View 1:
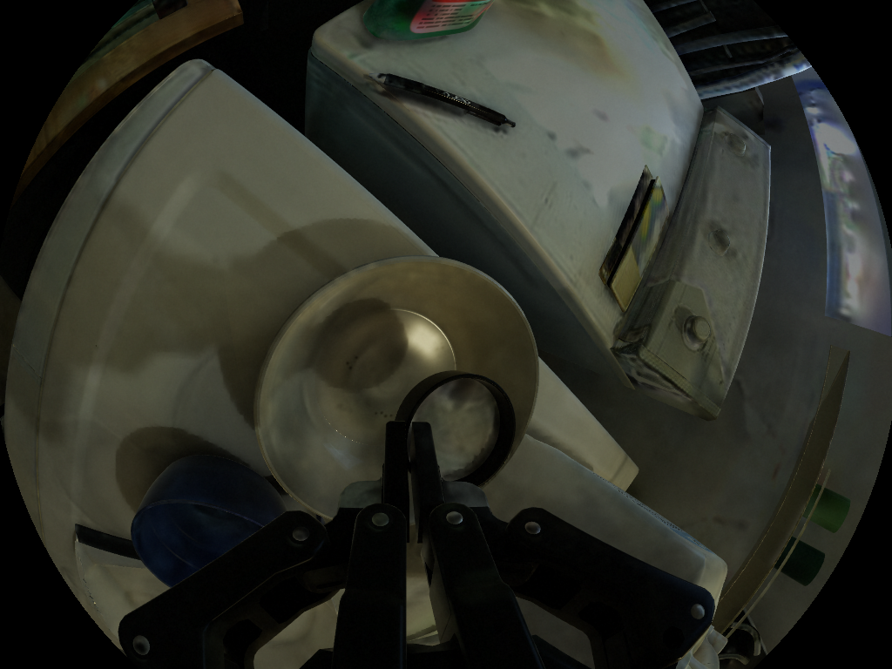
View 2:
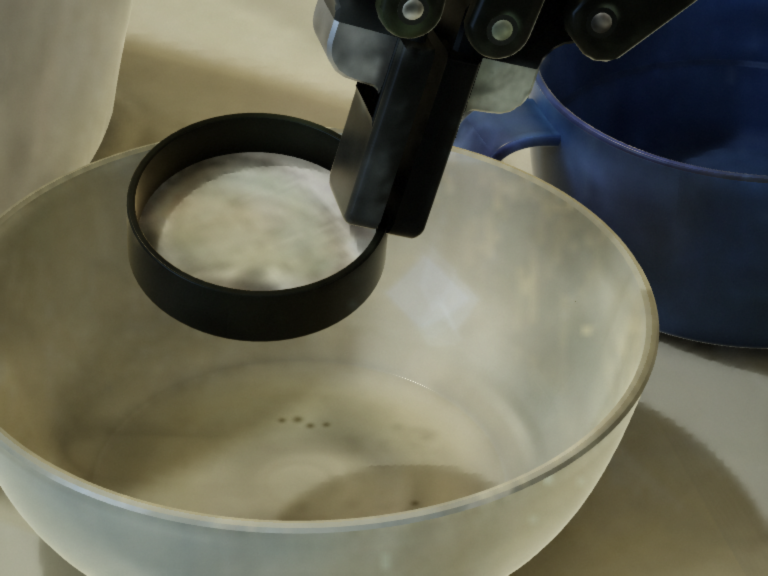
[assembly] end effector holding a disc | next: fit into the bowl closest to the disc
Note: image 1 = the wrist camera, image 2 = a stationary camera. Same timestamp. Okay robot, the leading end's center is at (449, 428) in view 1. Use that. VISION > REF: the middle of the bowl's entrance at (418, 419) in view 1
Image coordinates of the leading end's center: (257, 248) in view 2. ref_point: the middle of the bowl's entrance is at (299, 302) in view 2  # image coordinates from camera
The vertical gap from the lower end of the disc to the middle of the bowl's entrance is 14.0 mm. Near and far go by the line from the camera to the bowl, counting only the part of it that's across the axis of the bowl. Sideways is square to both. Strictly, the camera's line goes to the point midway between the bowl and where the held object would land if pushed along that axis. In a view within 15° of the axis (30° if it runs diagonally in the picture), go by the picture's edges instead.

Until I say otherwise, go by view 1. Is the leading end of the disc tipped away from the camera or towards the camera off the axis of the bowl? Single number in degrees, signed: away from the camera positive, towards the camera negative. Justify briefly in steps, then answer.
Leading end at (449, 428)
10 mm back along its center line: (461, 435)
If it were straight, that would be at (460, 440)
The difference has a component of 3.3 px towards the camera
At about 1.84 px/mm, that's 3.3 / 1.84 = 1.8 mm
Its back end leans asin(1.8 / 10) = 10° that way, so its leading end points away from the camera
Answer: 10
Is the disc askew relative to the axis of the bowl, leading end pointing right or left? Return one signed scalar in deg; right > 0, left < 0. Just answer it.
-8
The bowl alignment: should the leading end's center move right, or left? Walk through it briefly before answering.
Leading end at (449, 428), bowl at (418, 419)
Gap along the axis ≈ 14.0 mm
Pushed straight in, it lands at (435, 413)
Its miss has a component of 17.0 px right
Scale that way ≈ 2.22 px/mm
Offset = 17.0 / 2.22 = 7.7 mm
Answer: Left
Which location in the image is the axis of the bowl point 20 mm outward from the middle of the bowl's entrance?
(436, 442)
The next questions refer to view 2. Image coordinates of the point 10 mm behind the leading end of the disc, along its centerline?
(258, 211)
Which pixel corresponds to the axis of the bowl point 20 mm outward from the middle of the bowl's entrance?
(300, 215)
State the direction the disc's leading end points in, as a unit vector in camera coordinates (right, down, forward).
[-0.06, 0.69, 0.72]
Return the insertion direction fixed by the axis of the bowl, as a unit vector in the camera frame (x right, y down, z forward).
[-0.02, 0.83, 0.55]
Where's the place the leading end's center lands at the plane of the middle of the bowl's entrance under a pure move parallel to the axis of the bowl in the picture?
(257, 309)
